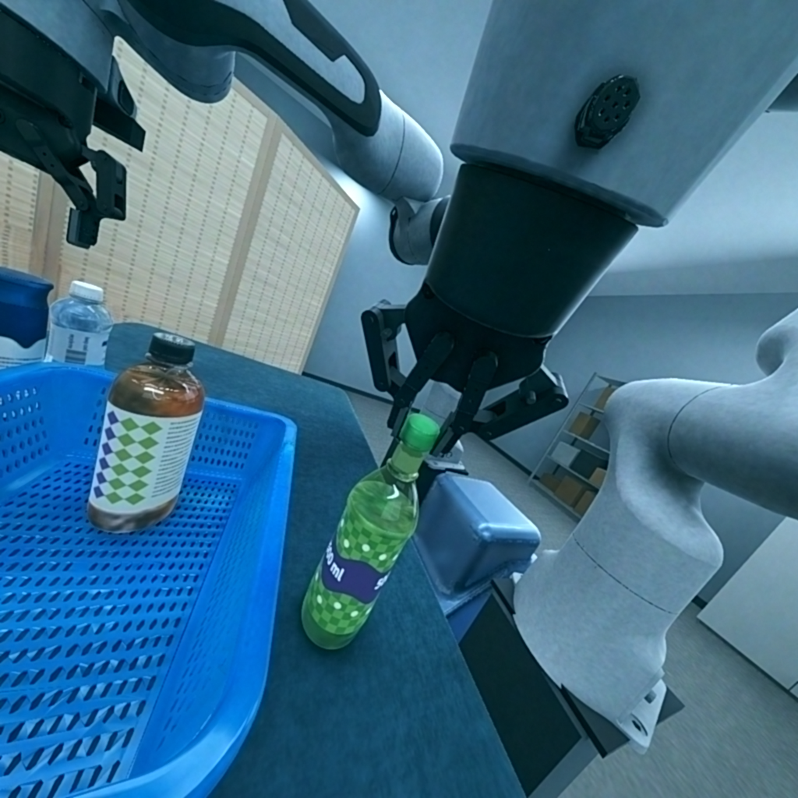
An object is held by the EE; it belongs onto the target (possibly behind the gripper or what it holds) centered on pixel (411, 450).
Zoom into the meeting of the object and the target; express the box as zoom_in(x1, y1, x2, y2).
zoom_in(370, 380, 470, 480)
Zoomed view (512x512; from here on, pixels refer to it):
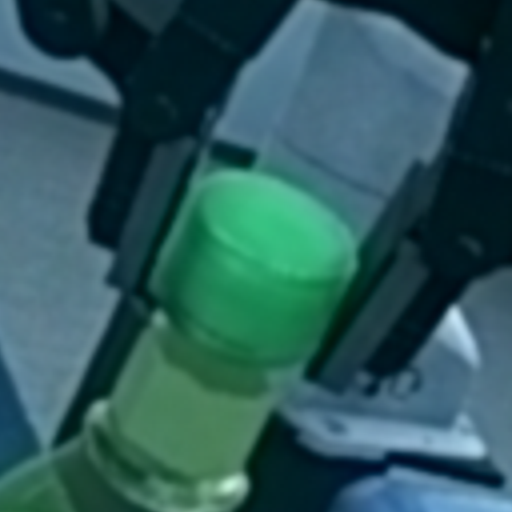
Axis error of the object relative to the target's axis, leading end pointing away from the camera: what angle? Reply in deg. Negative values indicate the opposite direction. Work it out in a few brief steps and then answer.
If it were straight, the object would be seen about 72° from end-on
It's seen about 56° from end-on
Its top leans 72 - 56 = 16° towards the camera, so its leading end points away from the camera
Answer: 16
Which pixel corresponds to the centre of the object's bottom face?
(234, 307)
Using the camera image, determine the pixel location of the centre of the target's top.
(210, 361)
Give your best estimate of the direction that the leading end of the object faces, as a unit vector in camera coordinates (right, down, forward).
[-0.35, 0.82, 0.45]
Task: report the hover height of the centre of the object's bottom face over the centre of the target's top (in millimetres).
9.5
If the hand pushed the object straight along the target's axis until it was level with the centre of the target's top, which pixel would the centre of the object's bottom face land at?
(211, 355)
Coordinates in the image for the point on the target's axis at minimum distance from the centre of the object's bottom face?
(234, 313)
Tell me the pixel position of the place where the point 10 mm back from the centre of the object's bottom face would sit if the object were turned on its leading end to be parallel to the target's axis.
(259, 255)
